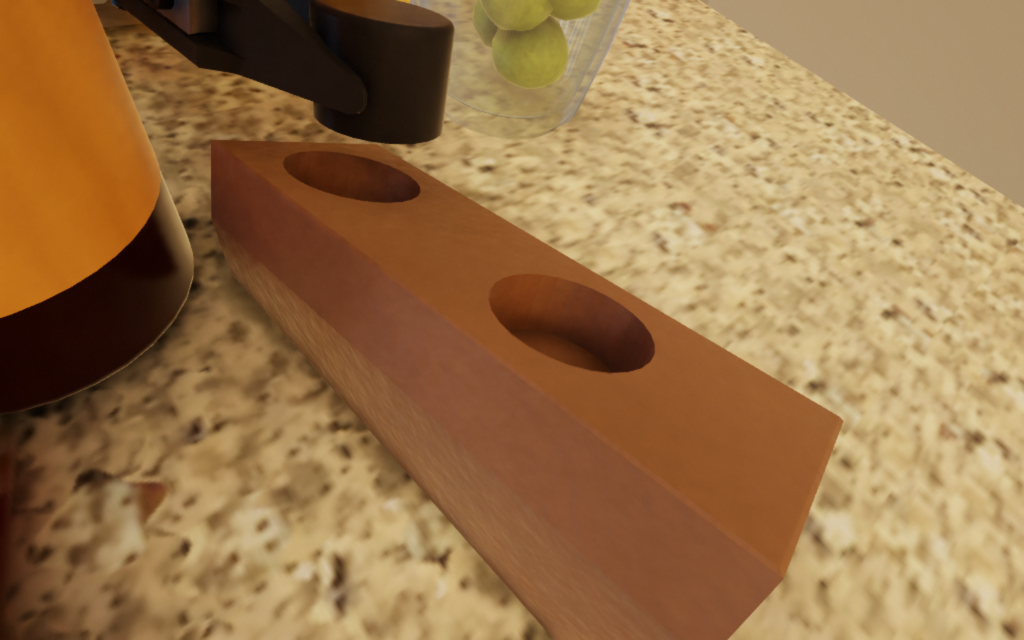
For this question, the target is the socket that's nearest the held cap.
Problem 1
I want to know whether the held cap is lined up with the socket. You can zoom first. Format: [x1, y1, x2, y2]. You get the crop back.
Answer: [220, 0, 570, 350]
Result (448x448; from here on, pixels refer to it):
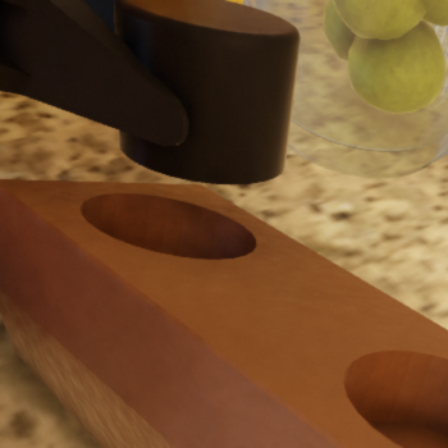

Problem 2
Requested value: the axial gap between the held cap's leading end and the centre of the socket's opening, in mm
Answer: 14.1 mm

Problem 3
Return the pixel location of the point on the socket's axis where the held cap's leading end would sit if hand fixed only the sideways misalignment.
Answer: (182, 151)

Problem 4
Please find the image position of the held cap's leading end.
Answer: (204, 152)

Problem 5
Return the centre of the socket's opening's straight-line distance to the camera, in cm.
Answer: 14.1 cm

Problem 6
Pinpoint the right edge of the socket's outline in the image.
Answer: (256, 242)

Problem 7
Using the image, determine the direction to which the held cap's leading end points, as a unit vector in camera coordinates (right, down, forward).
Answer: [-0.20, 0.77, 0.61]

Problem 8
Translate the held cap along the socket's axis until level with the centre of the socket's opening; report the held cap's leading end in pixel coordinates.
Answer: (193, 223)

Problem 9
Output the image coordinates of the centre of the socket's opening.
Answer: (172, 224)

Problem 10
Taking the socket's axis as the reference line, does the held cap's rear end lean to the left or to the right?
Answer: left

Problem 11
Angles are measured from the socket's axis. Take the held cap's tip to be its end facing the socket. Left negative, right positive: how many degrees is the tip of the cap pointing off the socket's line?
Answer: 6°

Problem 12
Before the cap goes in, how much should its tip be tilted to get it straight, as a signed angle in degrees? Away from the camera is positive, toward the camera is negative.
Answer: -6°

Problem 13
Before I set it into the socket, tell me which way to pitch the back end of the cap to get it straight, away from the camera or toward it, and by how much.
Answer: Away from the camera by 6°

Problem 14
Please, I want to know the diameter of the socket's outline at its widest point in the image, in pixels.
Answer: 178 px

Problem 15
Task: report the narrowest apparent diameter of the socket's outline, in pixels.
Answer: 55 px

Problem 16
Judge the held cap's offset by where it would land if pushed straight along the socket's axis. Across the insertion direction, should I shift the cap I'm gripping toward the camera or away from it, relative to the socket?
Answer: I should shift it toward the camera.

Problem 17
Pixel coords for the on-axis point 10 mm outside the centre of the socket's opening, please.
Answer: (179, 173)
